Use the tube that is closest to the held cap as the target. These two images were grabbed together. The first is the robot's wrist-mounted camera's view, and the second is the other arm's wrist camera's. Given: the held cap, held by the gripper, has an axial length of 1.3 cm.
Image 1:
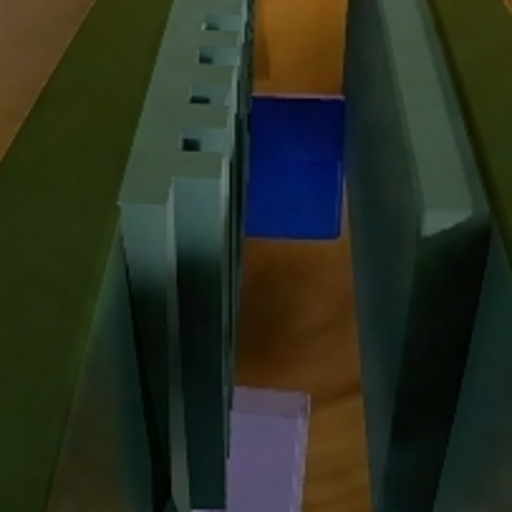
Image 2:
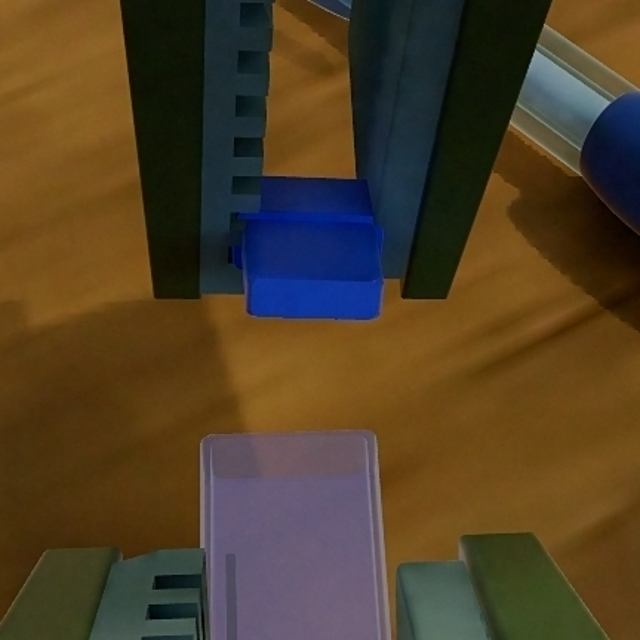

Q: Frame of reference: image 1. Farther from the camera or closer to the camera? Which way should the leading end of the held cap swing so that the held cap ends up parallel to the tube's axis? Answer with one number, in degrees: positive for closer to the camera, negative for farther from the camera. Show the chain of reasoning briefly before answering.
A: If it were straight, the held cap would be seen about 65° from end-on
It's seen about 76° from end-on
Its tail end leans 76 - 65 = 11° farther from the camera, so its leading end points closer to the camera
Final answer: -11
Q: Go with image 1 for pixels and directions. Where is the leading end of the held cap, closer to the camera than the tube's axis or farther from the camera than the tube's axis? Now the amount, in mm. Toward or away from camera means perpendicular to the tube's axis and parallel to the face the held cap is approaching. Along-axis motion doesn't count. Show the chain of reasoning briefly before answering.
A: Image 1: leading end at [288, 235], tube at [252, 400]
Image 2: leading end at [315, 299], tube at [289, 457]
Let g be the gap along the axis, d the offset away from image 1's camera, and s the offset to the right in image 1
s ≈ 2.3 mm
In image 1 it looks 15.1 mm out along the axis: 0.82 g + 0.58 d - 0.01 s = 15.1
In image 2 it looks 10.5 mm out along the axis: 0.75 g - 0.66 d - 0.04 s = 10.5
Solving: g = 16.5 mm, d = 2.7 mm
Final answer: 2.7 mm farther
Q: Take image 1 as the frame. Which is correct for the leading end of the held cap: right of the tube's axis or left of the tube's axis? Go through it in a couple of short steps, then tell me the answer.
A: Leading end at [288, 235], tube at [252, 400]
Gap along the axis ≈ 16.6 mm
Pushed straight in, it lands at [278, 386]
Its miss has a component of 24.7 px right
Scale that way ≈ 10.63 px/mm
Offset = 24.7 / 10.63 = 2.3 mm
Final answer: Right
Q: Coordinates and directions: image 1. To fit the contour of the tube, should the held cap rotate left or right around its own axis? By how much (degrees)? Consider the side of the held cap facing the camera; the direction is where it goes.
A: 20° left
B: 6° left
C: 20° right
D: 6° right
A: B
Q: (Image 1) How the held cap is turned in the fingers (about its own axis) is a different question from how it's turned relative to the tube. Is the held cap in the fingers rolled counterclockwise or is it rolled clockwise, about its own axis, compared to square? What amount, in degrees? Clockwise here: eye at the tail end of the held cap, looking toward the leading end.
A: 1° counterclockwise
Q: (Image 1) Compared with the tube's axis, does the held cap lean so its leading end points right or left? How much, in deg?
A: 1° right
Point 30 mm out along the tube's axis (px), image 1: [268, 100]
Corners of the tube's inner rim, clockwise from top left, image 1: [205, 384], [304, 394], [302, 416], [198, 406]
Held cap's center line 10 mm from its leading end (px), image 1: [292, 125]
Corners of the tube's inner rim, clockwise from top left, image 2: [209, 439], [366, 433], [366, 474], [213, 480]
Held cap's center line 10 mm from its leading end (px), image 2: [306, 223]
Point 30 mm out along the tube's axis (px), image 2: [277, 136]
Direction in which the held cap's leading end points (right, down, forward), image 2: [0.08, 0.71, -0.70]
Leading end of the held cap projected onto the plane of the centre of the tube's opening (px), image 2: [324, 486]
